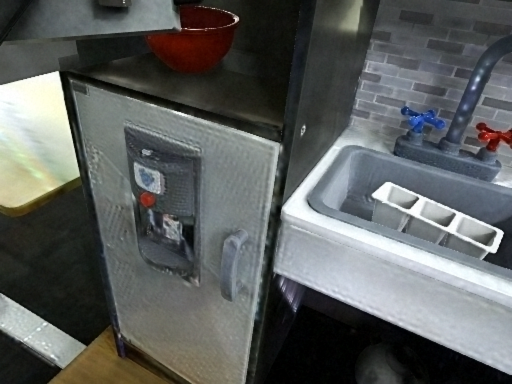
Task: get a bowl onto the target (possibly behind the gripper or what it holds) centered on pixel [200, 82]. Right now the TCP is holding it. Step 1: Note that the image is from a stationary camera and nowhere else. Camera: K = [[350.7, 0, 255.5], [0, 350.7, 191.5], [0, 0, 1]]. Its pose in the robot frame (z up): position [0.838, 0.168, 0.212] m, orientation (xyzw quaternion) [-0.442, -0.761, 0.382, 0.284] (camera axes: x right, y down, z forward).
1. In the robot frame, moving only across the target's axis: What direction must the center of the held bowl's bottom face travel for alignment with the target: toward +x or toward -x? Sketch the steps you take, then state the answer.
Move to the right ≈ 11.2 mm, along [-0.57, 0.82, 0.00]
Move away from the viewer ≈ 5.0 mm, along [-0.82, -0.57, 0.00]
x: 11.2 × -0.57 + 5.0 × -0.82 = -10.5 mm
Final answer: -x

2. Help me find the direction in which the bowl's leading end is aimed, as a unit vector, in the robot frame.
[-0.09, -0.02, -1.00]

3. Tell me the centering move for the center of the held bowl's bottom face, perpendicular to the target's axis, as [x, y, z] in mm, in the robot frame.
[-10.6, 6.3, 0.0]

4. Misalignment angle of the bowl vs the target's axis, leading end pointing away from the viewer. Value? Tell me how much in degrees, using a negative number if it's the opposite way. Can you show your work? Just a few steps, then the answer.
If it were straight, the bowl would be seen about 76° from end-on
It's seen about 71° from end-on
Its tail end leans 76 - 71 = 5° toward the viewer, so its leading end points away from the viewer
Final answer: 5

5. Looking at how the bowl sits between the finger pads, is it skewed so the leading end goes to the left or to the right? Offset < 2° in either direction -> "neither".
left

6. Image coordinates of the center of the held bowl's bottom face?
(191, 66)

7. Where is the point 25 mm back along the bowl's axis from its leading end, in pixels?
(190, 43)

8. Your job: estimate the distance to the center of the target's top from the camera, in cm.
44.9 cm

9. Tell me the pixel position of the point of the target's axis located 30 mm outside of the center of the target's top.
(201, 56)

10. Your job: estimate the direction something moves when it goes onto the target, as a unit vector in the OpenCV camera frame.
[-0.09, 0.83, 0.55]

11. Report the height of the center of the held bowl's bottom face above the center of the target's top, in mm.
19.9 mm

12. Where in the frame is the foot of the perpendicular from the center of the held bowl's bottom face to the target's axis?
(201, 65)

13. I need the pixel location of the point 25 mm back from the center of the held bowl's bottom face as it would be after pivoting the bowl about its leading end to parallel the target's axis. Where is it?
(191, 43)
